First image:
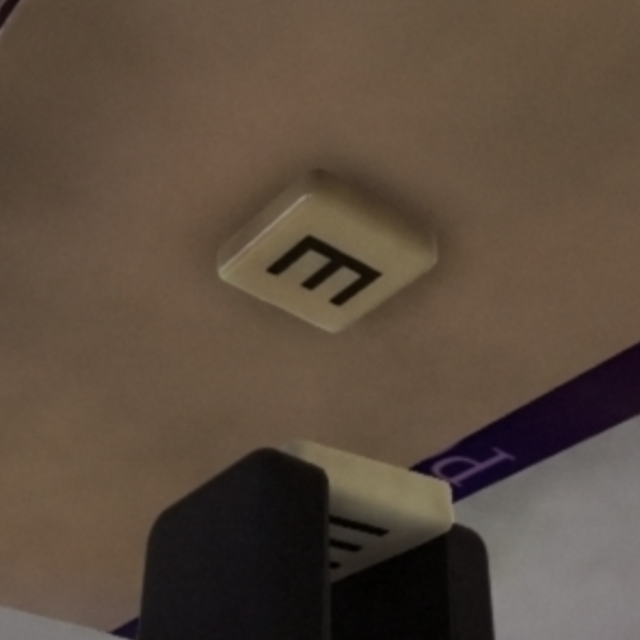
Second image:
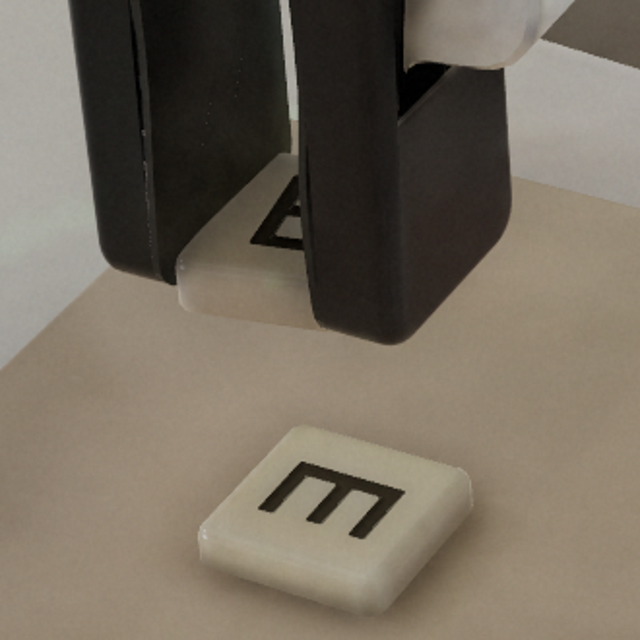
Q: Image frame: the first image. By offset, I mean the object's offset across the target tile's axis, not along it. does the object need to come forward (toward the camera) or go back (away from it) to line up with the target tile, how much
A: forward, 3.4 mm
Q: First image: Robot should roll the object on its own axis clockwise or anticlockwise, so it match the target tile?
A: clockwise
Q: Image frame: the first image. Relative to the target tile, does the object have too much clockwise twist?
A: No.
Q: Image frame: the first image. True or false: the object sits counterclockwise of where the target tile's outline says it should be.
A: True.
